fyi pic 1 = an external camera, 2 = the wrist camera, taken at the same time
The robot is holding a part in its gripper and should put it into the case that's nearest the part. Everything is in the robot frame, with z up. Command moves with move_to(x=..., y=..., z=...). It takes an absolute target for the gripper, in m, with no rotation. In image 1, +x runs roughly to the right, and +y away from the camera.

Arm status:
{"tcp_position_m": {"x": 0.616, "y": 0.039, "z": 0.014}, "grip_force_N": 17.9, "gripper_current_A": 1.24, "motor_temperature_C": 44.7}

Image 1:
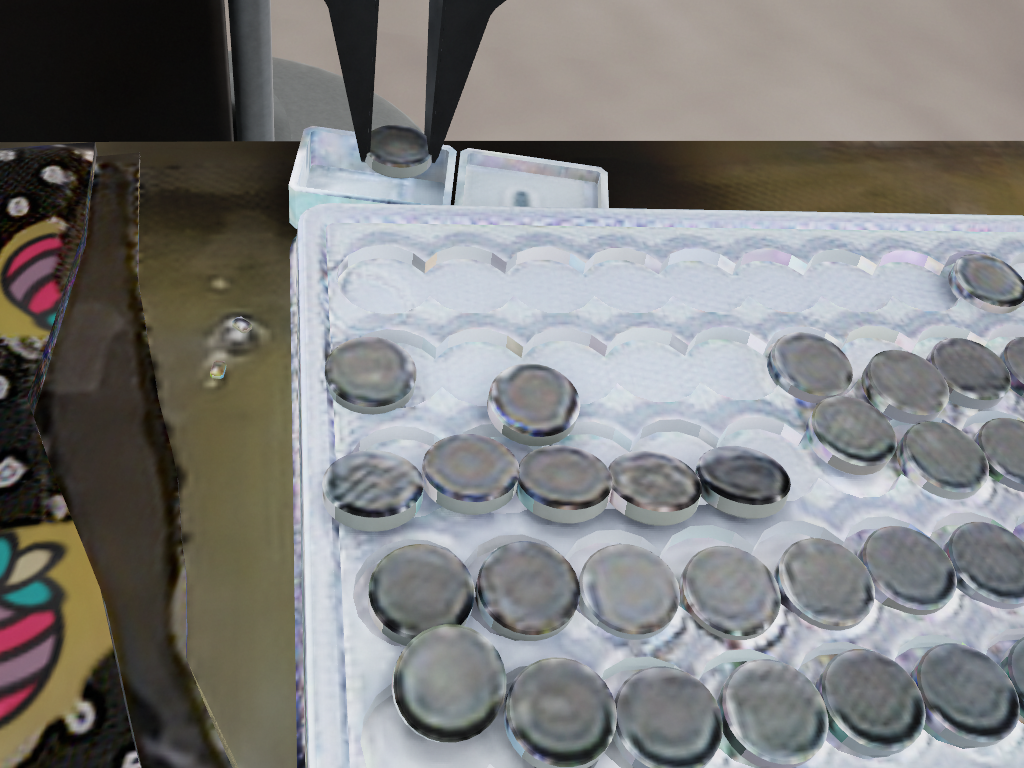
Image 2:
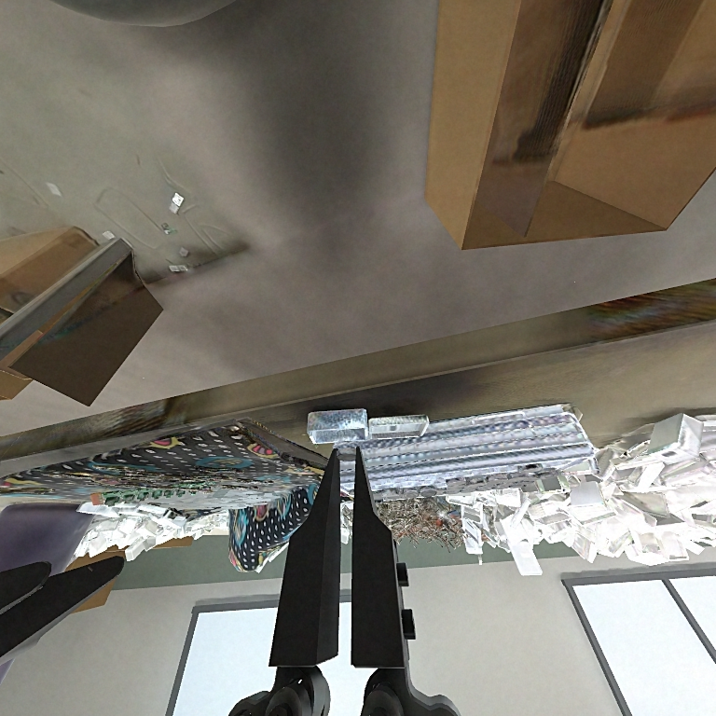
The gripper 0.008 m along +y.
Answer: move_to(x=0.616, y=0.047, z=0.014)
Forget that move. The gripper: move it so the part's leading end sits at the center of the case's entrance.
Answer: move_to(x=0.612, y=0.043, z=0.008)
